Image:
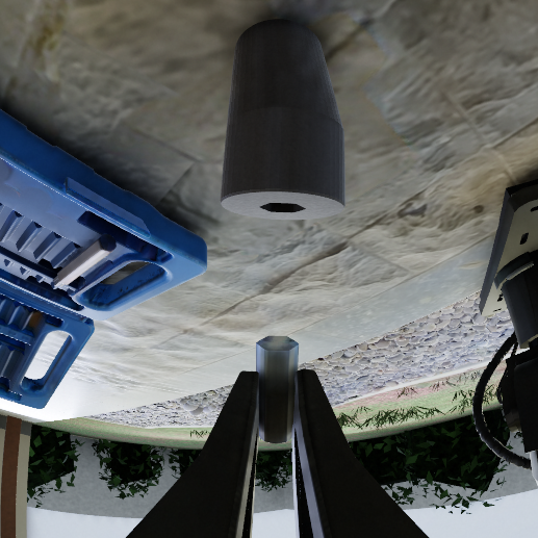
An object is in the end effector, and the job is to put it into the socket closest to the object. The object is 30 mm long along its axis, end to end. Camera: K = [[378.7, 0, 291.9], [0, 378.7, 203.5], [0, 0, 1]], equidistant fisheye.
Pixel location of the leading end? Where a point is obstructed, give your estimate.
(277,341)

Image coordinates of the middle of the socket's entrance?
(282,208)

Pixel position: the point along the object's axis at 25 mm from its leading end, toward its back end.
(276,421)

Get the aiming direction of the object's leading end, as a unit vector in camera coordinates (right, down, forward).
[0.03, -1.00, 0.00]

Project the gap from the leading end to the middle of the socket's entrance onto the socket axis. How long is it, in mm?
34.8 mm

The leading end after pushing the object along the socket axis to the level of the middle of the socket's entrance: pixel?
(281,209)

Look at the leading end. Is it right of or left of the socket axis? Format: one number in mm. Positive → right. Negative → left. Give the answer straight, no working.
-0.2

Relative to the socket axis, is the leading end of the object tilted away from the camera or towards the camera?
towards

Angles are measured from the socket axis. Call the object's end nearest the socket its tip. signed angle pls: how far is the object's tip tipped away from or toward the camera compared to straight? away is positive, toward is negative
-14°

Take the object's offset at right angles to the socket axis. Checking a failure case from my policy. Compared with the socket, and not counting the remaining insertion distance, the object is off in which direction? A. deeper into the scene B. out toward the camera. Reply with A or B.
A
